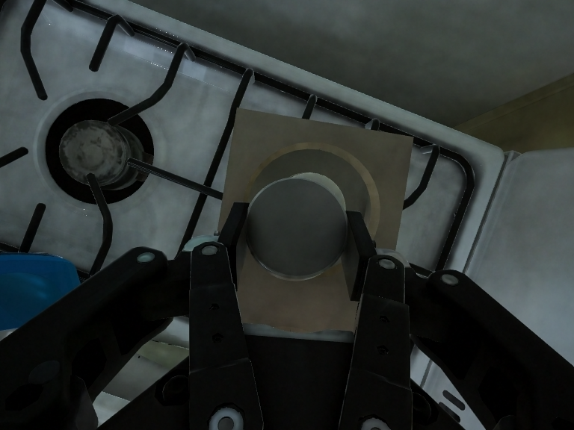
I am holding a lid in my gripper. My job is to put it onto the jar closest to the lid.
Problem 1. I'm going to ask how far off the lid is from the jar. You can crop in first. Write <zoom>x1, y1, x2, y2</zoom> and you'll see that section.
<zoom>200, 130, 390, 320</zoom>
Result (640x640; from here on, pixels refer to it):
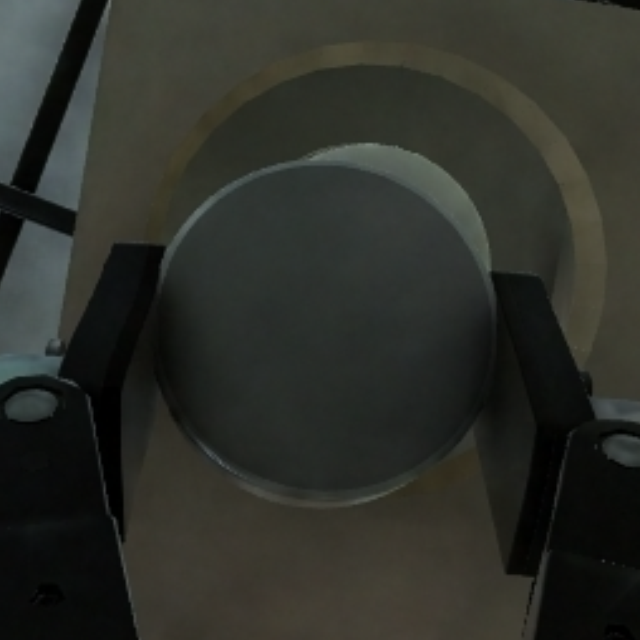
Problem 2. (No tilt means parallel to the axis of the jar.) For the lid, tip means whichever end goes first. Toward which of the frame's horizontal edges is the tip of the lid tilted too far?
Toward the bottom edge
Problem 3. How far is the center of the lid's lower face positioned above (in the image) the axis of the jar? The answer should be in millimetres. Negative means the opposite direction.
-11
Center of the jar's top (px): (369, 267)
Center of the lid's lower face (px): (318, 343)
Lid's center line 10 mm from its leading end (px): (323, 326)
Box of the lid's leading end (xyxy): [155, 191, 478, 508]
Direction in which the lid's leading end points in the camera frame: [-0.05, 0.27, 0.96]
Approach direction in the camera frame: [-0.05, -0.02, 1.00]
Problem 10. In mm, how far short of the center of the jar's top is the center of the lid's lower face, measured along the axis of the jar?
Unclear when looking along the axis: roughly 19 to 37 mm. A look from the side would settle it.
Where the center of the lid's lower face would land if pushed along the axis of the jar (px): (307, 333)
